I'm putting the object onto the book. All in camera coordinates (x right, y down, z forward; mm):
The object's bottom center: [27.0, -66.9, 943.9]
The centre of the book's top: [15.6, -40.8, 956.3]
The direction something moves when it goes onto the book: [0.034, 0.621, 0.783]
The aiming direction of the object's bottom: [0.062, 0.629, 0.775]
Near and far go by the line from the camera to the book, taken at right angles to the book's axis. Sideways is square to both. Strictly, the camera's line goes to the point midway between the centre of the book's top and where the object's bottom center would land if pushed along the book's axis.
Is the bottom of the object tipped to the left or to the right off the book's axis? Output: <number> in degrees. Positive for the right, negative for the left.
+2
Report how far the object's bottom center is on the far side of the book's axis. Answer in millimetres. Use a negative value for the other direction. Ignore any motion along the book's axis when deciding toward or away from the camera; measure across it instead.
+12.6
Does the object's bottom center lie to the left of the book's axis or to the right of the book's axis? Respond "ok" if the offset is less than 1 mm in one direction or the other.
right
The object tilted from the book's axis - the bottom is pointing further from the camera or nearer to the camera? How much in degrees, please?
1 deg nearer
